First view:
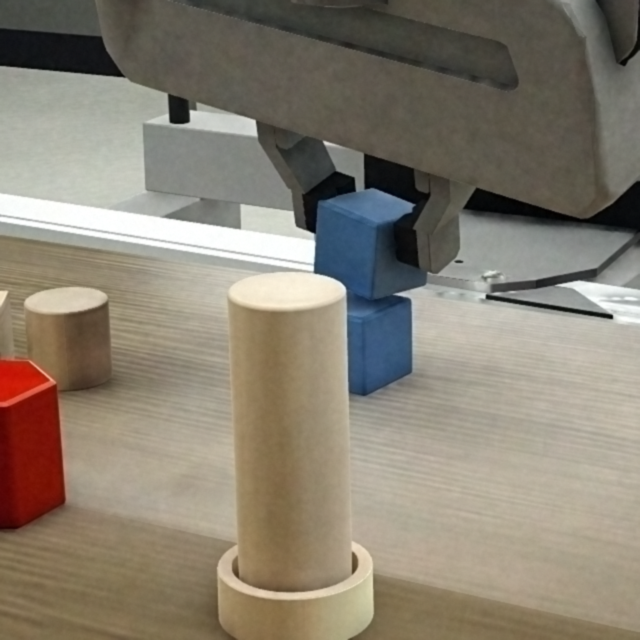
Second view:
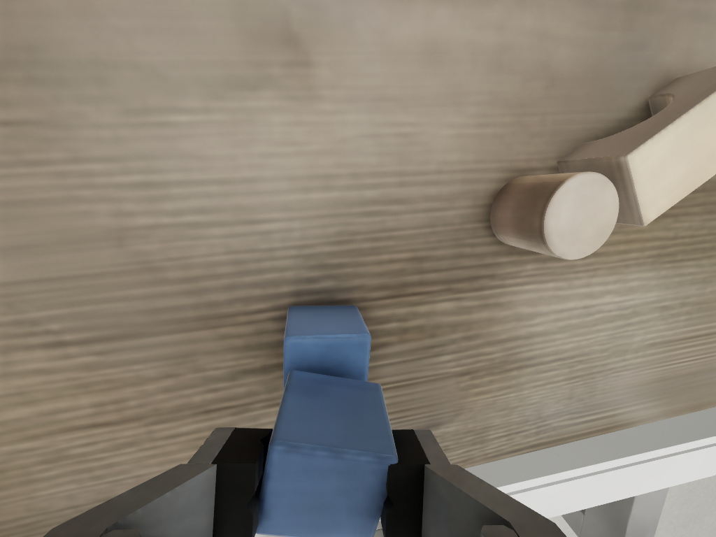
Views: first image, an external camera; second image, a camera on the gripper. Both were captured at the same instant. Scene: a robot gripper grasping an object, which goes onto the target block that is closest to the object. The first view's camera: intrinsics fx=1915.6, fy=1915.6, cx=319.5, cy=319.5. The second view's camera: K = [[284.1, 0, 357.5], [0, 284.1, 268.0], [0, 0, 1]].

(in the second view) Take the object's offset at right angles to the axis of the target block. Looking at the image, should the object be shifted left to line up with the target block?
No
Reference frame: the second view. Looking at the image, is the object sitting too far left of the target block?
Yes
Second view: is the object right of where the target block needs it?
no
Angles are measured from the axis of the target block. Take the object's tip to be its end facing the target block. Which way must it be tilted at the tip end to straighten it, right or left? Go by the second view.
left
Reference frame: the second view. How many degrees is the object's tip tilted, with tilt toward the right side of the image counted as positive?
7°
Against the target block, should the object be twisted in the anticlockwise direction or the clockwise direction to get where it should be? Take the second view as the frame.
anticlockwise
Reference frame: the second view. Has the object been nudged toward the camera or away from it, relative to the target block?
Away from it
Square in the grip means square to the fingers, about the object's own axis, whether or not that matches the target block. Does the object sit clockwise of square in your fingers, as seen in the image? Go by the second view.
Yes
